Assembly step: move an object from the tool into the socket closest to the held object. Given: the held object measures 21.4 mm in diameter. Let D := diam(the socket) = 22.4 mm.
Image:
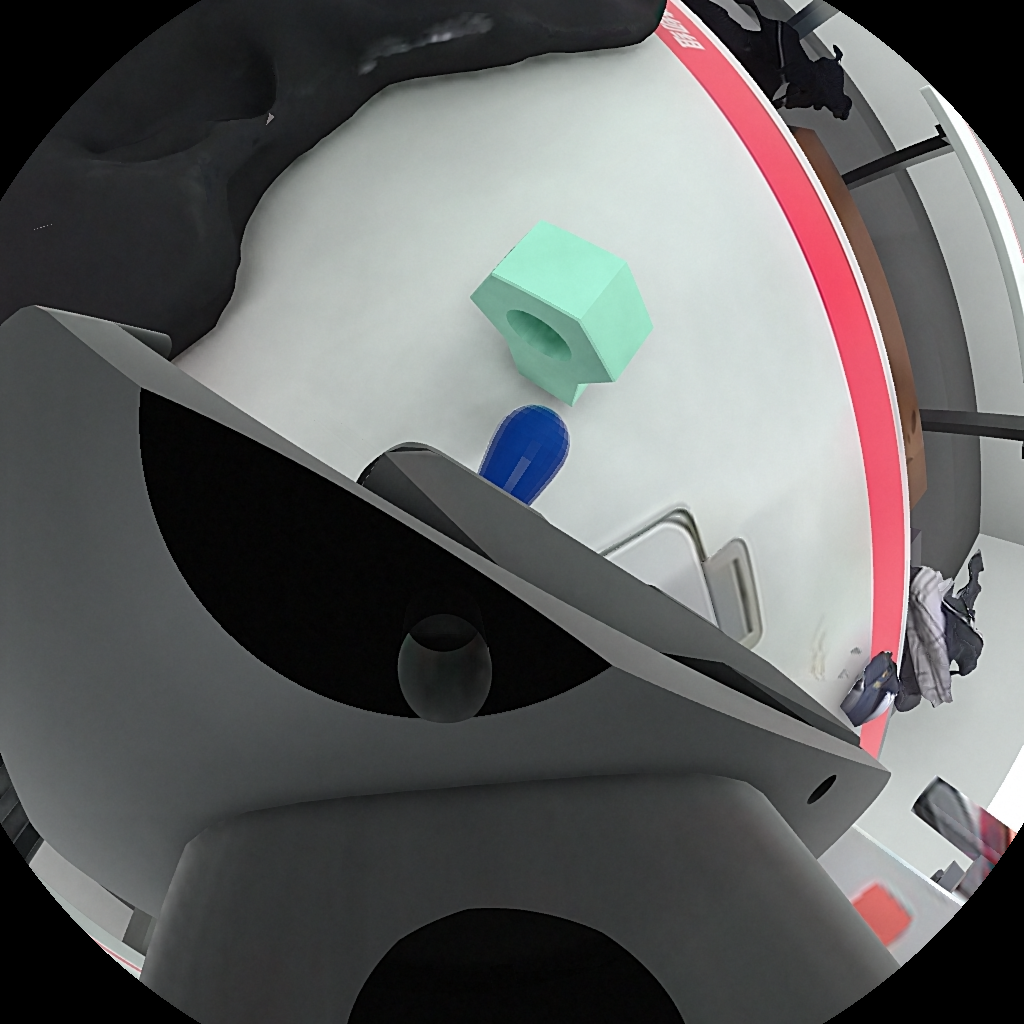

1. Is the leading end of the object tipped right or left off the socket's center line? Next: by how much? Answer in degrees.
Left, 4.6°

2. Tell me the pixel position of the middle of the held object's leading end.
(551, 410)

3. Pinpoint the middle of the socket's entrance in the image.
(538, 336)

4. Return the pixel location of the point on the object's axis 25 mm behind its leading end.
(505, 486)

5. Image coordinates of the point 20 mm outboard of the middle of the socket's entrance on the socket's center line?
(497, 390)

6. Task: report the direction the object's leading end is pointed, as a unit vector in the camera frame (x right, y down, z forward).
[0.51, -0.86, -0.03]

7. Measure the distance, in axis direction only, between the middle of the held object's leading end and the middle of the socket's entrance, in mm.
15.5 mm

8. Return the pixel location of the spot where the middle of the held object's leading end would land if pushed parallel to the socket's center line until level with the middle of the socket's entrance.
(581, 369)
